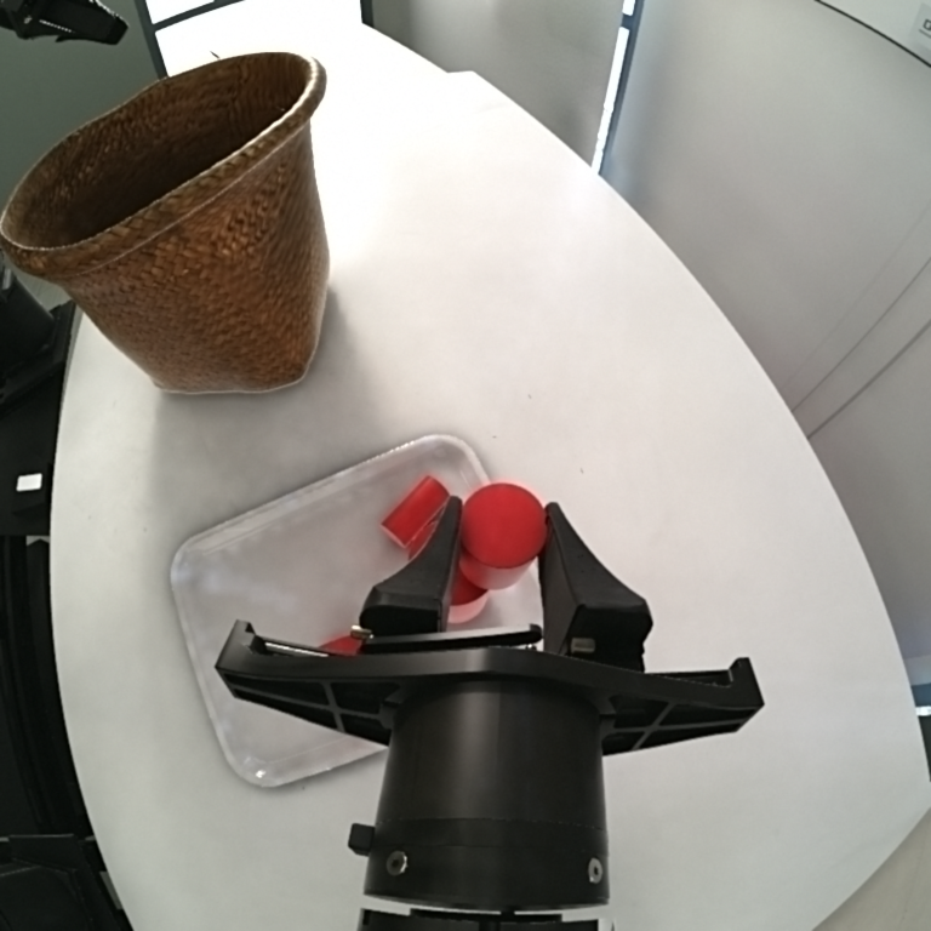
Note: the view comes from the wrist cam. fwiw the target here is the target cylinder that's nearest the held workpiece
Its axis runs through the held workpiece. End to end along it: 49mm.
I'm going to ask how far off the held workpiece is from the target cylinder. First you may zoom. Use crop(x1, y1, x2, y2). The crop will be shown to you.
crop(360, 410, 660, 710)
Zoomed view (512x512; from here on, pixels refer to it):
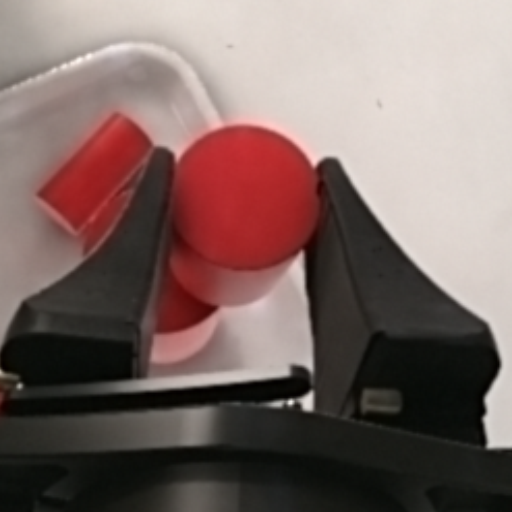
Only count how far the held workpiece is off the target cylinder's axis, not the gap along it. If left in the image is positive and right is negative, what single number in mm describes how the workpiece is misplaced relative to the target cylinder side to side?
-19.5 mm
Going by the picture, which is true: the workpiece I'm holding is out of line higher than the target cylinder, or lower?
higher
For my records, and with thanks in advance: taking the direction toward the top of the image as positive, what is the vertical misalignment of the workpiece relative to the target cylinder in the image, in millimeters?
+1.9 mm
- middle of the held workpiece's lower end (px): (229, 247)
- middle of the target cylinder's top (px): (160, 257)
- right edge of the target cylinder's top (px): (238, 257)
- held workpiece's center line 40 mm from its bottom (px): (242, 206)
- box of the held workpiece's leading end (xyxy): [167, 189, 290, 307]
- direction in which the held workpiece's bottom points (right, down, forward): [-0.02, 0.42, 0.91]
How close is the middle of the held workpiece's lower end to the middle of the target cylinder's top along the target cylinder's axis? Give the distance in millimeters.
Hard to tell from nearly end-on: about 0 to 19 mm. A look from the side would settle it.
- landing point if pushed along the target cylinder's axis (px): (228, 250)
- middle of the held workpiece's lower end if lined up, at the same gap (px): (160, 253)
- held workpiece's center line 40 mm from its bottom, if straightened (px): (242, 205)
